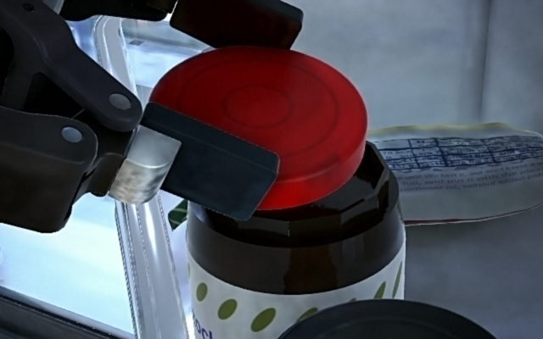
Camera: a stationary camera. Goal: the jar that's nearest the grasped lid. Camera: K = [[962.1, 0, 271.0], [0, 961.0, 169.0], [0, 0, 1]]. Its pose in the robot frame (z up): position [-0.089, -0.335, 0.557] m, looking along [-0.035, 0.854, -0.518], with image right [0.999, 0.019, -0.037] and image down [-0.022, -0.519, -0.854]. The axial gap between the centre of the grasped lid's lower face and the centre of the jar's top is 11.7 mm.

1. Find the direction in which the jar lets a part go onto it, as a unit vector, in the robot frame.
[0.00, 0.00, -1.00]
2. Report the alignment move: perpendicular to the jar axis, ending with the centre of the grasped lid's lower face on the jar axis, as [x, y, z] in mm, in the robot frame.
[10.5, 0.3, 0.0]
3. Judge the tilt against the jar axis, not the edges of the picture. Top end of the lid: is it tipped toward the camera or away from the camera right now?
toward
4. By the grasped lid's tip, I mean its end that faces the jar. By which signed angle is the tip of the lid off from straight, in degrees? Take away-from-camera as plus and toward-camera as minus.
+11°
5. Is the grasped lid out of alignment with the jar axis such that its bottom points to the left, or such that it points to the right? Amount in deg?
left, 5°
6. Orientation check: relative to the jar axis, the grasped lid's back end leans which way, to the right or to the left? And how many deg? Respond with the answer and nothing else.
right, 5°
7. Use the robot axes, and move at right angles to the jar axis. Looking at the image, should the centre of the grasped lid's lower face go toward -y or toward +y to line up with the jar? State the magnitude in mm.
+y, 0.3 mm
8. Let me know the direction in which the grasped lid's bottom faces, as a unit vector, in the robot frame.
[-0.10, 0.18, -0.98]
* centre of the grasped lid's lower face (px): (256,135)
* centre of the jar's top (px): (292,167)
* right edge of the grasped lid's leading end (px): (364,138)
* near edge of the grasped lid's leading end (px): (255,211)
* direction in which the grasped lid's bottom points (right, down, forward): [-0.06, 0.74, 0.67]
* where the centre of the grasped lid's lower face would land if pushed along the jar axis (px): (258,169)
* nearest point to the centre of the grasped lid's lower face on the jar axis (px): (291,133)
